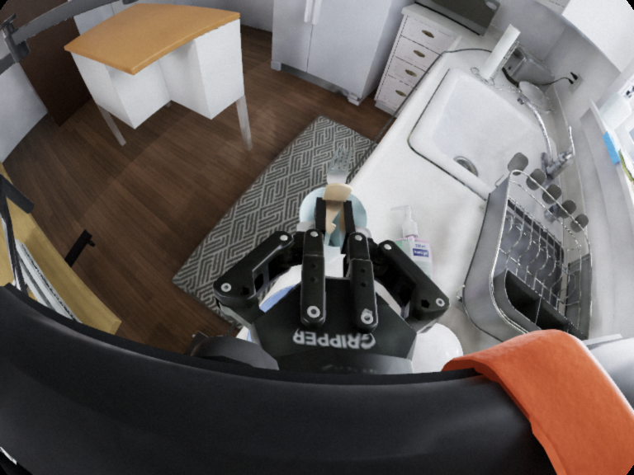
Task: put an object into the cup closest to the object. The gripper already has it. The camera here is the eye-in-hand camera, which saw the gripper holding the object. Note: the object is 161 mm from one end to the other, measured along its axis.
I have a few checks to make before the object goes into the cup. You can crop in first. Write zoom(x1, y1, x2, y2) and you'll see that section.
zoom(230, 140, 390, 300)
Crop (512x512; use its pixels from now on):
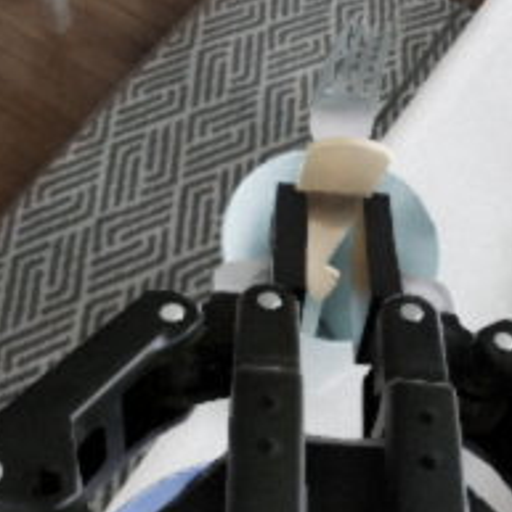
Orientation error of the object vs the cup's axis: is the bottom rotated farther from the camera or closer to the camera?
Farther
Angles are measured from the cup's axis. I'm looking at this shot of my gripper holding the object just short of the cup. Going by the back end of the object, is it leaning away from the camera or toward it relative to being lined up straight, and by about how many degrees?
Toward the camera, 14°
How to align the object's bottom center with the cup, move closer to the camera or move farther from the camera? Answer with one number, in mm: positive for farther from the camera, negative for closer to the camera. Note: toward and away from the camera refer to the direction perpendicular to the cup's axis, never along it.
31
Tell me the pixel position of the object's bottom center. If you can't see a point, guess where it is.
(287, 295)
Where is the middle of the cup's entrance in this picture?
(333, 240)
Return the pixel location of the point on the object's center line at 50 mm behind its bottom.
(300, 265)
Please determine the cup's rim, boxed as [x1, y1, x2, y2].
[226, 151, 437, 339]
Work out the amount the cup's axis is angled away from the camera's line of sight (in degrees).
30°
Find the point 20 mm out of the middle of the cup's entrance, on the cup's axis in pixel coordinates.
(343, 215)
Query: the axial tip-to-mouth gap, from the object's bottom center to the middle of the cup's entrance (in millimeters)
3 mm
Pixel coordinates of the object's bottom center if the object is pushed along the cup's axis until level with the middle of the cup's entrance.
(286, 298)
